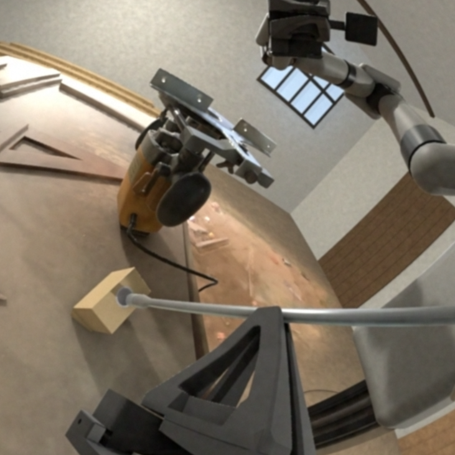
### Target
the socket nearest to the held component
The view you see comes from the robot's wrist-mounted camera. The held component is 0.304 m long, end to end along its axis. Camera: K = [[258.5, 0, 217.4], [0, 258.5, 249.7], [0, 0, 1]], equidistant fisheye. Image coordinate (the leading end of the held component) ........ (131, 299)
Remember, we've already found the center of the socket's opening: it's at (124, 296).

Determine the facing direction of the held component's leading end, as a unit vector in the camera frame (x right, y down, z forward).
[-0.68, 0.13, 0.72]
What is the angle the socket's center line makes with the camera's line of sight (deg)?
31.2 degrees
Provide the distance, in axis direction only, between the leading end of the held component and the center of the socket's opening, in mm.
2.3 mm
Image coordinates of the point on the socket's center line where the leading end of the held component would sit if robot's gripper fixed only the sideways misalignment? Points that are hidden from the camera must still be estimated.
(126, 296)
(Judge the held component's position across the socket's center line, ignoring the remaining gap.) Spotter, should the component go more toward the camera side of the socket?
Yes
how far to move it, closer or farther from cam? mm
closer, 6.5 mm
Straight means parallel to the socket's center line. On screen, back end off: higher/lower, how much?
Lower, 3.1°
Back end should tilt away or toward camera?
away
